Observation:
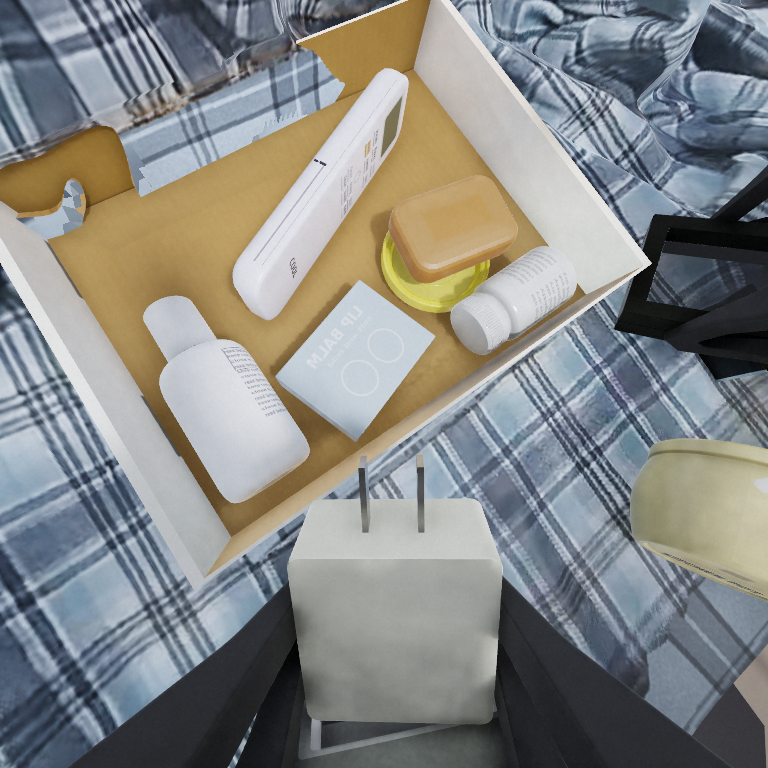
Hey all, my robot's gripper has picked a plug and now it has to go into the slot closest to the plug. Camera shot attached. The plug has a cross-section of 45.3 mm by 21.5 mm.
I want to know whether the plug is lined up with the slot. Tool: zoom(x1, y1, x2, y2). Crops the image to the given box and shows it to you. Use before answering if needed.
zoom(100, 298, 570, 768)
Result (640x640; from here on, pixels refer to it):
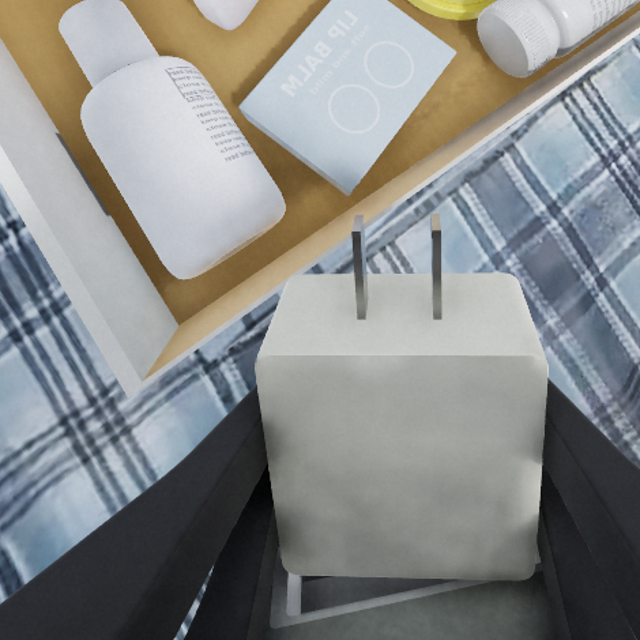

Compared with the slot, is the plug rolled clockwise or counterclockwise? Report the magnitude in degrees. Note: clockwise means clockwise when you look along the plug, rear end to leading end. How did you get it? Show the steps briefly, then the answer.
Across its leading end, its midline runs from (298, 514) to (519, 519)
Matched to the slot, that would run from (295, 538) to (513, 496)
So it's rolled about 11° clockwise
Answer: 11° clockwise

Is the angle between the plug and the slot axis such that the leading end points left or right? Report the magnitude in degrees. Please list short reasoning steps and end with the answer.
Leading end at (407, 516)
50 mm back along its center line: (399, 304)
If it were straight, that would be at (392, 282)
The difference has a component of 5.5 px right
At about 5.6 px/mm, that's 5.5 / 5.6 = 1.0 mm
Its rear end leans asin(1.0 / 50) = 1° that way, so its leading end points left
Answer: 1° left

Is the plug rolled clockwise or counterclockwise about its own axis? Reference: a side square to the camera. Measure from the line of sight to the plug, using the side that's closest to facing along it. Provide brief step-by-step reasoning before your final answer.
Across its leading end, its midline runs from (298, 514) to (519, 519)
Square to the camera, that would run from (297, 519) to (518, 513)
So it's rolled about 2° clockwise
Answer: Clockwise

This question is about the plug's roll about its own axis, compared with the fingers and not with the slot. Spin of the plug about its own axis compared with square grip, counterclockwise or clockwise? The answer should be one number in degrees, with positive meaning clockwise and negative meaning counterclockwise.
1

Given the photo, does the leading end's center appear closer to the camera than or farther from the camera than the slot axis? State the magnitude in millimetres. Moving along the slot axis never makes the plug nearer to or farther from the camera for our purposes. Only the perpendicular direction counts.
0.3 mm closer

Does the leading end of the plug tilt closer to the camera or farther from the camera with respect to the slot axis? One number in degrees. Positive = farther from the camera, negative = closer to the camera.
8

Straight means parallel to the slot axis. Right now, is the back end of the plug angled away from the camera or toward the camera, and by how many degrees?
Toward the camera, 8 degrees

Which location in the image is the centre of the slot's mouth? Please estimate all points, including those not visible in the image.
(409, 525)

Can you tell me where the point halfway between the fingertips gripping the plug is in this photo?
(403, 385)

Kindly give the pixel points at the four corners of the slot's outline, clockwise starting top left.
(292, 494), (500, 456), (547, 561), (286, 617)

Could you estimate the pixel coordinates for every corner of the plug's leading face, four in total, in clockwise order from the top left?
(308, 463), (509, 466), (532, 583), (285, 577)

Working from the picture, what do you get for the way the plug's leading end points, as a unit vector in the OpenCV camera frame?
[0.04, 0.96, 0.28]

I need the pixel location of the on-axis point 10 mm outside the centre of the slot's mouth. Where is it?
(406, 481)

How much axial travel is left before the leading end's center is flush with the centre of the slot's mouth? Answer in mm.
2.2 mm

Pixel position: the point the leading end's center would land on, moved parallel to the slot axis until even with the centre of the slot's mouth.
(408, 526)
